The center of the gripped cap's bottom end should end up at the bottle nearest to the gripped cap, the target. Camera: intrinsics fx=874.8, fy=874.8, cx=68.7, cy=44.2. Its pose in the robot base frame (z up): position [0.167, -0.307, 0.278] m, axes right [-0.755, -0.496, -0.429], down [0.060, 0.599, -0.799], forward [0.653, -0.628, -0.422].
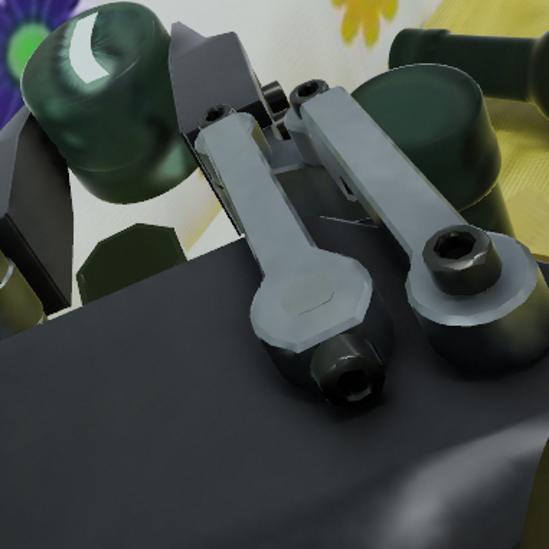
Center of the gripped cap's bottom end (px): (150, 148)
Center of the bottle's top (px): (128, 265)
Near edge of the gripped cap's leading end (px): (177, 191)
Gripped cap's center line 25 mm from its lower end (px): (93, 63)
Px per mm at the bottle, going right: 4.6
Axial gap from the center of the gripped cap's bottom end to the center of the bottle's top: 23.4 mm

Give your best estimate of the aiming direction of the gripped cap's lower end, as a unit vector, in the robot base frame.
[0.00, -0.12, -0.99]

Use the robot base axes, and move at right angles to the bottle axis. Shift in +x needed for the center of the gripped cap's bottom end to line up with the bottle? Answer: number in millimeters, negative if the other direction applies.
+10.3

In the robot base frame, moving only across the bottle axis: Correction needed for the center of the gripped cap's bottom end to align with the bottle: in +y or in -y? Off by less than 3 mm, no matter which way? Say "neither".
+y

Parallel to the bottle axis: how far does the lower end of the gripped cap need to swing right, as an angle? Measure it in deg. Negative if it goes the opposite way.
-5

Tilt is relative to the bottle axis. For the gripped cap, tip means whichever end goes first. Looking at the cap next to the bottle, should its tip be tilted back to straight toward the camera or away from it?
Its tip should be tilted back toward the camera.

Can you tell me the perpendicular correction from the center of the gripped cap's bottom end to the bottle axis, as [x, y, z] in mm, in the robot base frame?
[10.3, 12.3, 0.0]

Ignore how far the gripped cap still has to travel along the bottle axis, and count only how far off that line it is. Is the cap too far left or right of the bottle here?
right

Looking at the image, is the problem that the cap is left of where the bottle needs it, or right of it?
It's right of it.
